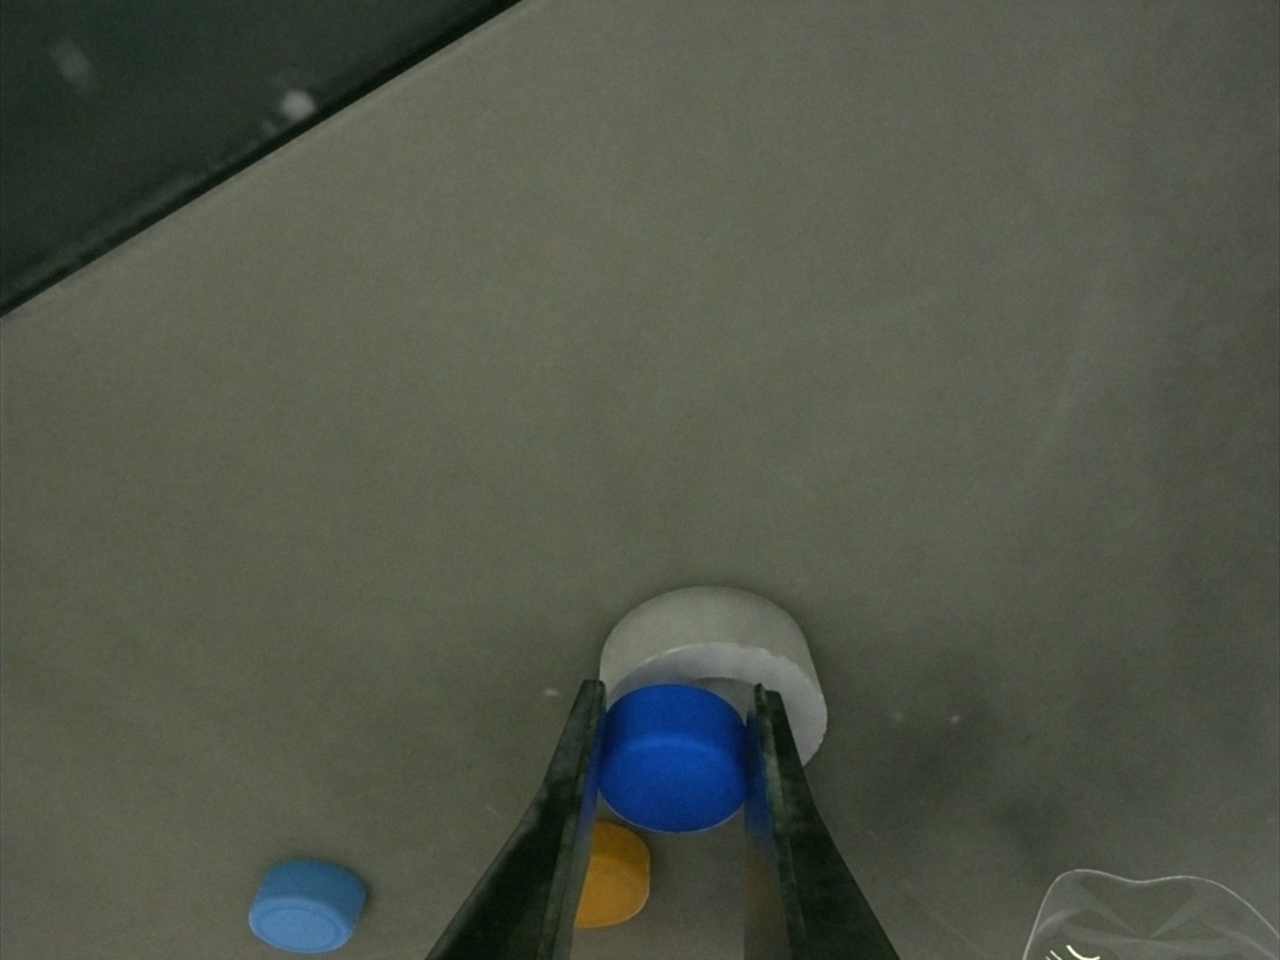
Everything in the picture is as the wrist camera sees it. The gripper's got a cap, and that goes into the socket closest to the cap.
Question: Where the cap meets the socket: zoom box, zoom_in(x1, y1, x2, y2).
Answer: zoom_in(420, 520, 780, 880)
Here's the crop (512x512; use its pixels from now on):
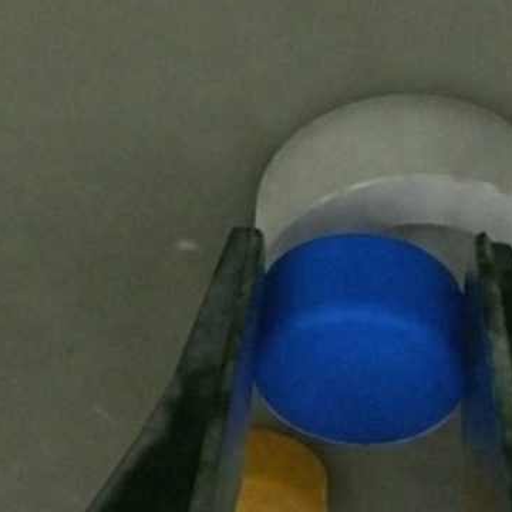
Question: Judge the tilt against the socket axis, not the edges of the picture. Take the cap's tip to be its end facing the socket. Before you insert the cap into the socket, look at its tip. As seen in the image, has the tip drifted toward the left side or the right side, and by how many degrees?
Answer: The right side, 4 degrees
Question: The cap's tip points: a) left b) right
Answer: b
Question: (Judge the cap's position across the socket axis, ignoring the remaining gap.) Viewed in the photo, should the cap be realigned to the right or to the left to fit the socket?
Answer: Right
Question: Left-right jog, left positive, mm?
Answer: -9 mm
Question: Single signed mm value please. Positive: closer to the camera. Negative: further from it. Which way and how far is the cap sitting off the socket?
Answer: 12
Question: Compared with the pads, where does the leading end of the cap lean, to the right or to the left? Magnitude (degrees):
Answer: 0°
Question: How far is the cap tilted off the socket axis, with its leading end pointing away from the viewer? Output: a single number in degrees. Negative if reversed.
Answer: -1
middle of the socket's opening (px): (414, 299)
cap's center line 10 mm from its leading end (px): (358, 364)
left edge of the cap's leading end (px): (258, 306)
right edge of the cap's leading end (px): (465, 305)
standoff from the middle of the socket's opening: 10 mm
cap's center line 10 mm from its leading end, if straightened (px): (364, 364)
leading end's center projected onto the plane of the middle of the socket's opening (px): (357, 252)
